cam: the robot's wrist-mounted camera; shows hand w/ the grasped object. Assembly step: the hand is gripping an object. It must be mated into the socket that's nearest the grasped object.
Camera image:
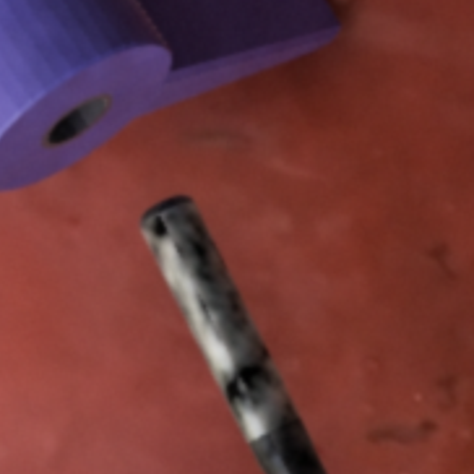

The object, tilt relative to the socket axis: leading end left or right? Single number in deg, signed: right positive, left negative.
8

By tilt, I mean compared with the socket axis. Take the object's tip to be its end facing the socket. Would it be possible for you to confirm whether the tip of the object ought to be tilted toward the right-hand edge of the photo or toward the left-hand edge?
It ought to be tilted toward the left-hand edge.

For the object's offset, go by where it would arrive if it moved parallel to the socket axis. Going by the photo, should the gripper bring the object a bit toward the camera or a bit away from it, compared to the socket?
A bit toward the camera, 3.5 mm.

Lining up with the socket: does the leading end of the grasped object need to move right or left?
Left

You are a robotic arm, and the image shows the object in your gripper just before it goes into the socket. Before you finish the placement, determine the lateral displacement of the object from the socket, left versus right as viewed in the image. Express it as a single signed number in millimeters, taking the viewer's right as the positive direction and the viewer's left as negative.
+3.4 mm

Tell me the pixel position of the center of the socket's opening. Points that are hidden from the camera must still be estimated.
(77, 121)

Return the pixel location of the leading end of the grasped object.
(163, 206)

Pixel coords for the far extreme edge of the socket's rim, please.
(83, 130)

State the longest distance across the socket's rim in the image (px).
70

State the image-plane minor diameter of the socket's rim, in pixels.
22

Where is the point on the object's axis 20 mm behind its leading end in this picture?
(223, 326)

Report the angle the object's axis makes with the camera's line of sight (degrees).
77

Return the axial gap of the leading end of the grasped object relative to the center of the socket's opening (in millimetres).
16.3

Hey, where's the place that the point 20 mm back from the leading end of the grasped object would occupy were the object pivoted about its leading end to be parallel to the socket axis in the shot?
(239, 317)

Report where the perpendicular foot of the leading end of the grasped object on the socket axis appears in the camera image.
(141, 215)

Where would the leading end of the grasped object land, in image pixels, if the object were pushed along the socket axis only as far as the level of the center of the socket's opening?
(100, 114)

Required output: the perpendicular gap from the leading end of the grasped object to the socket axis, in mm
4.9
